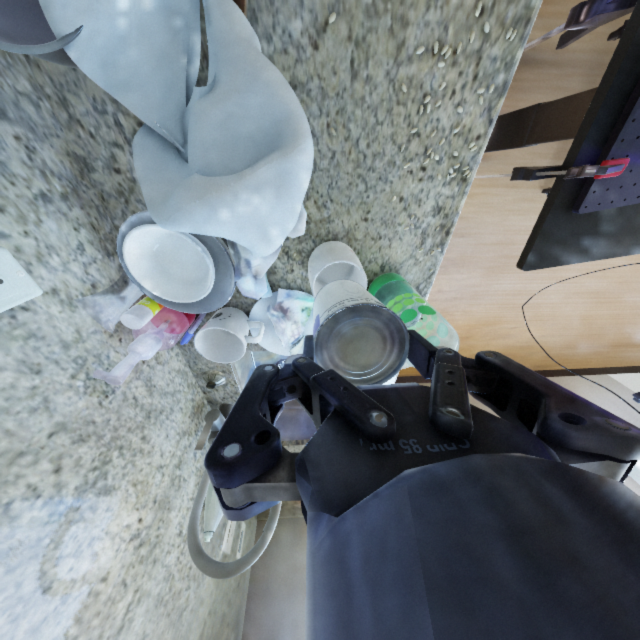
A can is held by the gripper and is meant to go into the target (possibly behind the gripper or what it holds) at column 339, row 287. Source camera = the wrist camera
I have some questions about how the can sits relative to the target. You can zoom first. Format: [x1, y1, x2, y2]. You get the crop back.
[270, 190, 500, 420]
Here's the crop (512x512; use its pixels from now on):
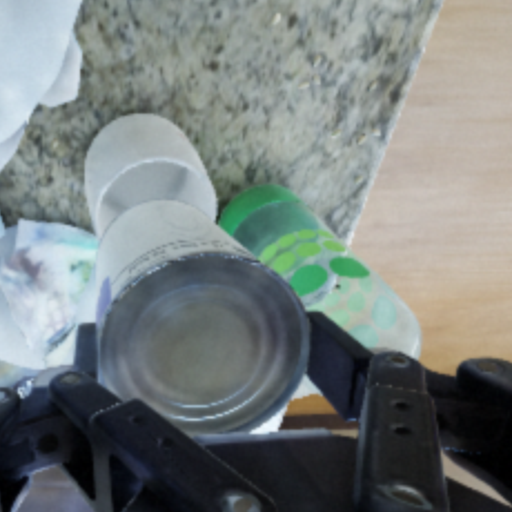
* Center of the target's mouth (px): (155, 217)
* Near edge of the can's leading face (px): (139, 202)
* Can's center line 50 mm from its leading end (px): (174, 293)
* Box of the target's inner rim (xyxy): [97, 161, 212, 266]
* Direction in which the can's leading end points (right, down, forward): [-0.03, -0.35, 0.94]
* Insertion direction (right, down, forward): [-0.07, -0.58, 0.81]
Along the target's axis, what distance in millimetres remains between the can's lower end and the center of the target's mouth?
Unclear at this size: about 59 to 92 mm. A closer look would help.
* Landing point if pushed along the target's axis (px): (144, 212)
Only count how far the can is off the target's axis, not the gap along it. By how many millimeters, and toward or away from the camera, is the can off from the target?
6 mm toward the camera.
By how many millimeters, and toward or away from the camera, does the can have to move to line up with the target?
6 mm away from the camera.
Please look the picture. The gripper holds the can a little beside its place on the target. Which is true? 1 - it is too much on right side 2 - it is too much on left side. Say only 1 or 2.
2
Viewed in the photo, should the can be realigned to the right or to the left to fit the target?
Right
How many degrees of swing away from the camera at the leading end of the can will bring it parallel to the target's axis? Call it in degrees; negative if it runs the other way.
-15
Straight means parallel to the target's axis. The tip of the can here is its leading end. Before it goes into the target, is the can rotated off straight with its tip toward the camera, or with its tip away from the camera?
It's rotated with its tip away from the camera.
